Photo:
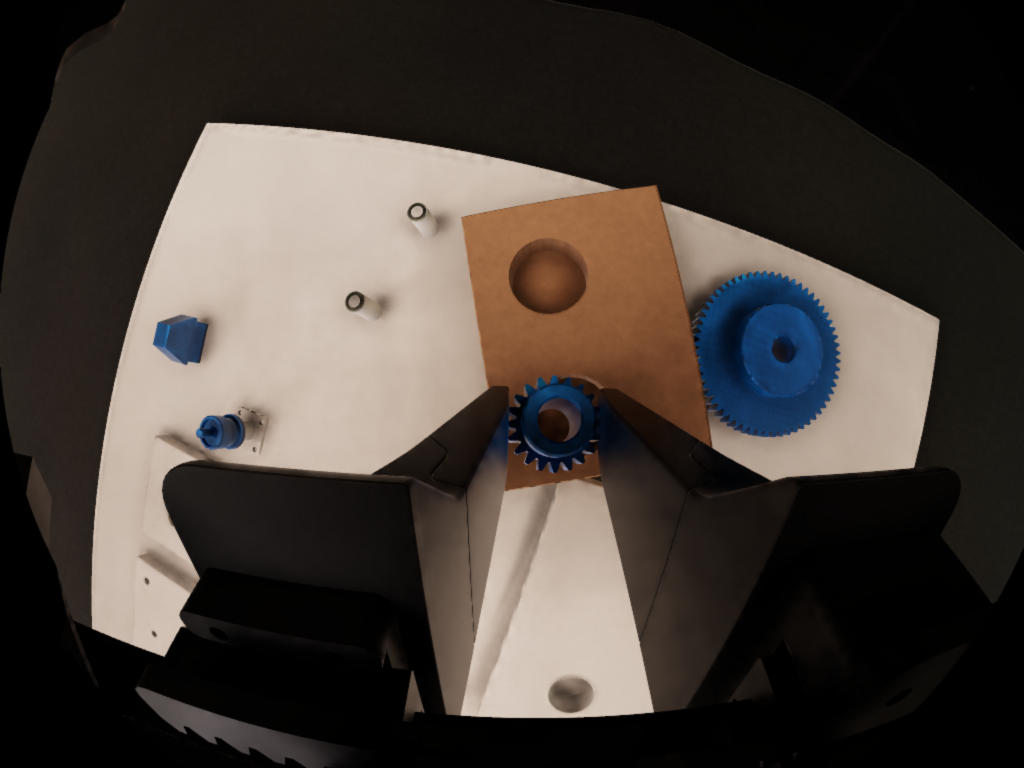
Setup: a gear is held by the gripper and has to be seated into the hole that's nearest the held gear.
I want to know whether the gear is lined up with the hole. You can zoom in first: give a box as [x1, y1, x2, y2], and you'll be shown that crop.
[450, 290, 680, 520]
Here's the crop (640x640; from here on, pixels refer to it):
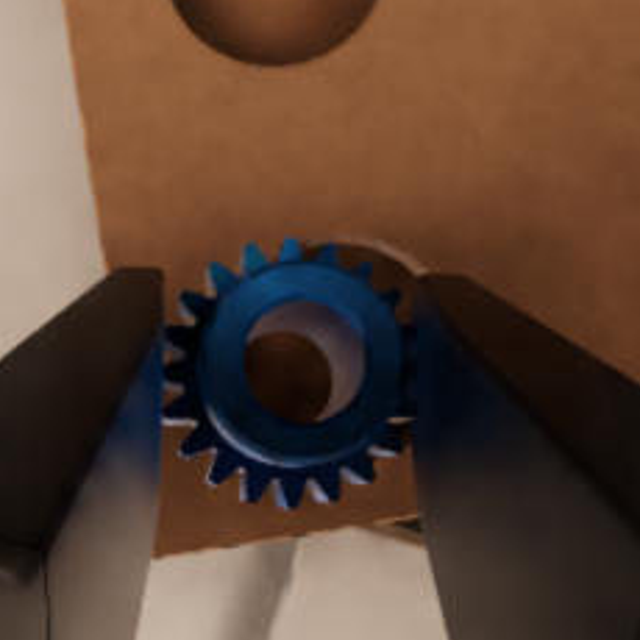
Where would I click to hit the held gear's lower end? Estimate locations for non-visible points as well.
(281, 381)
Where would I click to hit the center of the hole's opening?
(343, 350)
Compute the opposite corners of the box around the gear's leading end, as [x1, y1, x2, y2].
[157, 259, 404, 505]
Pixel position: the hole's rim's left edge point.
(227, 350)
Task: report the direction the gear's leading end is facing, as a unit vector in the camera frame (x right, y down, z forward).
[0.00, 0.16, 0.99]
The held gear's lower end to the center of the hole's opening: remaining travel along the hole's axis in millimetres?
Unclear when looking along the axis: about 20 to 36 mm. A side view would settle it.
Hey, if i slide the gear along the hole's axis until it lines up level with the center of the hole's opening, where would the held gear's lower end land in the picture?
(285, 375)
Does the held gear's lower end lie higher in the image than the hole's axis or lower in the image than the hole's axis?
Lower
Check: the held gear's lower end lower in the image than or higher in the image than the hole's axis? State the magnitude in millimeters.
3 mm lower
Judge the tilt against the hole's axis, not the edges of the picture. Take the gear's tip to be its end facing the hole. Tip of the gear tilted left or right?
Left
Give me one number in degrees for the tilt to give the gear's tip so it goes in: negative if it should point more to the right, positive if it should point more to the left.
-5.5°
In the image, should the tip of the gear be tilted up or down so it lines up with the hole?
up
